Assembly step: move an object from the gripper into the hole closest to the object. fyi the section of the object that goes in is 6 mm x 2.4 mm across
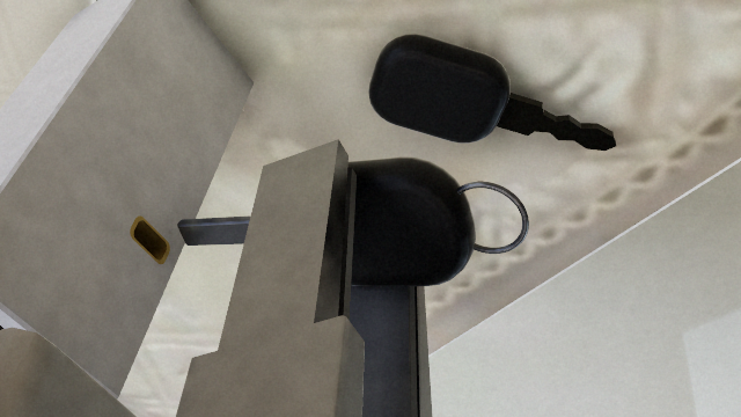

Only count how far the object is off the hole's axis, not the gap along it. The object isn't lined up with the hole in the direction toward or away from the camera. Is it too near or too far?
Too far
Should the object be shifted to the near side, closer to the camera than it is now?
Yes
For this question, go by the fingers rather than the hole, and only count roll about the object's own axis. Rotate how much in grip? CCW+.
+15°
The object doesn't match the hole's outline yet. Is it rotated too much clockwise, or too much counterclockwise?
It's rotated too much clockwise.
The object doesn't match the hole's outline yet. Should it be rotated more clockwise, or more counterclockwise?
It should be rotated more counterclockwise.
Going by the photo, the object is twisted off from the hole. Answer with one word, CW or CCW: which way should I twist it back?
CCW
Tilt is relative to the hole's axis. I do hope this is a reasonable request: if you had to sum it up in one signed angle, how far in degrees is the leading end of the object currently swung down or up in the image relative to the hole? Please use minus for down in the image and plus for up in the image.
+15°
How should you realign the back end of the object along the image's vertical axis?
Tilt it up
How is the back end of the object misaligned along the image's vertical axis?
Tilted down
